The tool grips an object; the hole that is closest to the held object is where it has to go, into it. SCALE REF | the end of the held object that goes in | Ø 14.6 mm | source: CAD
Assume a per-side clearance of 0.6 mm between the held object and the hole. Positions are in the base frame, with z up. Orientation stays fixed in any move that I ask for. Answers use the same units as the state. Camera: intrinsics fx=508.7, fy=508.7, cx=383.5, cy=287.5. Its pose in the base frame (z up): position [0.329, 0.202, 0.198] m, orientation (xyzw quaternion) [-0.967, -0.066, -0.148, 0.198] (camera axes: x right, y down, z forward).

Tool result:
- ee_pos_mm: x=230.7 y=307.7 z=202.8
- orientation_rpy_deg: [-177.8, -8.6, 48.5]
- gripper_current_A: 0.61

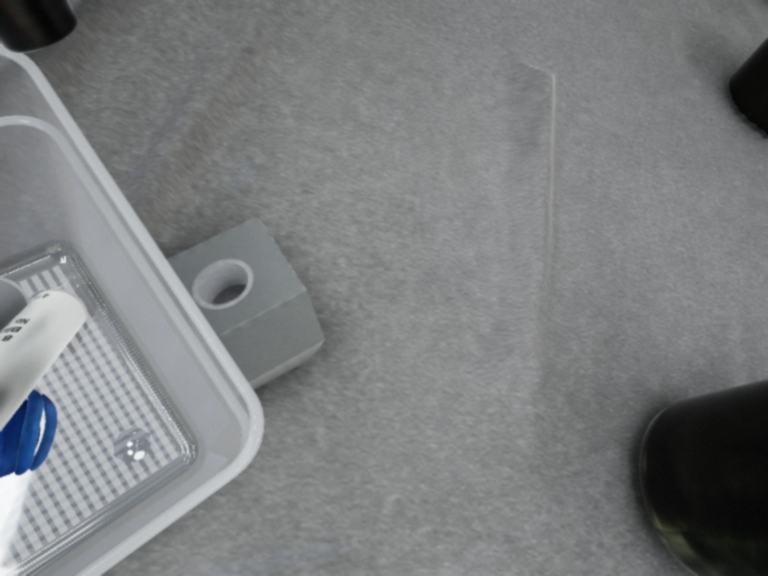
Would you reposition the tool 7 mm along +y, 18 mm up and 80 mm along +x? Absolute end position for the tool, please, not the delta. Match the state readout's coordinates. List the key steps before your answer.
Now at x=230.7 y=307.7 z=202.8
Move by x=80.0 y=7.0 z=18.0
x: 230.7 + 80.0 = 310.7
y: 307.7 + 7.0 = 314.7
z: 202.8 + 18.0 = 220.8
Final answer: x=310.7 y=314.7 z=220.8
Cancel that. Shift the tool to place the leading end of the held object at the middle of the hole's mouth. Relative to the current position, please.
x=34.8 y=-11.2 z=-70.9
